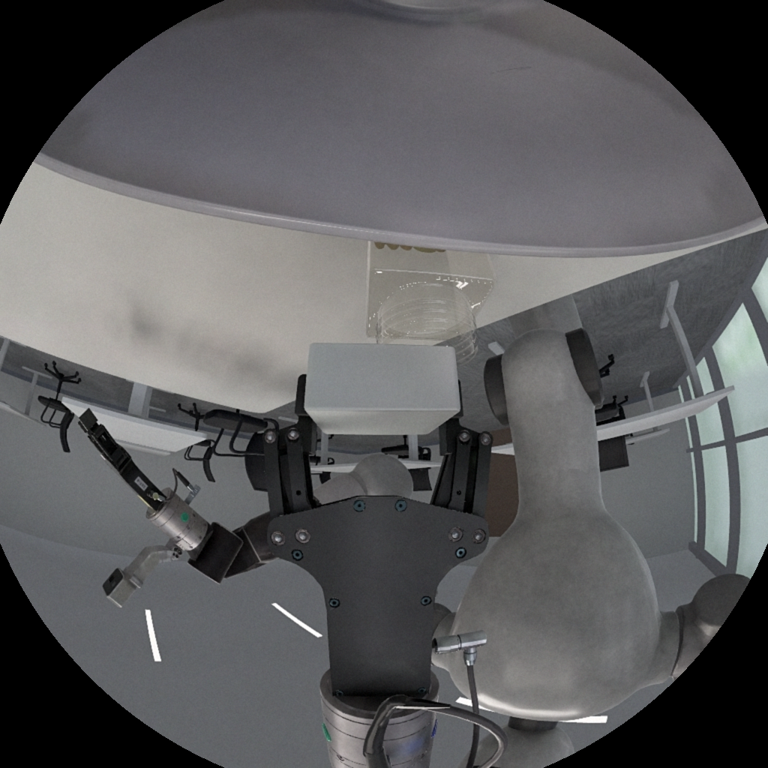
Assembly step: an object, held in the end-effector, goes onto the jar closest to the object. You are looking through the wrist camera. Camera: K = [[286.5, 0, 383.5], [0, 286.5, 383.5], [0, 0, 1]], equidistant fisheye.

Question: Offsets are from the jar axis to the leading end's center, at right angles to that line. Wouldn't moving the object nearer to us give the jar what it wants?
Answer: Yes

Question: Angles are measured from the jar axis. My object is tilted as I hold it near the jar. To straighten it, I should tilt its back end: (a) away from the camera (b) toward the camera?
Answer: b

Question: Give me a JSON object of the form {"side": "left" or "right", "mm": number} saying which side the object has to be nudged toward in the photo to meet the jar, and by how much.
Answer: {"side": "right", "mm": 23.0}

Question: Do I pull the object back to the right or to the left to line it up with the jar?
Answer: right

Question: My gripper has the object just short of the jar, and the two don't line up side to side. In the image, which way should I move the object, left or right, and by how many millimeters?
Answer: Right, 23.0 mm
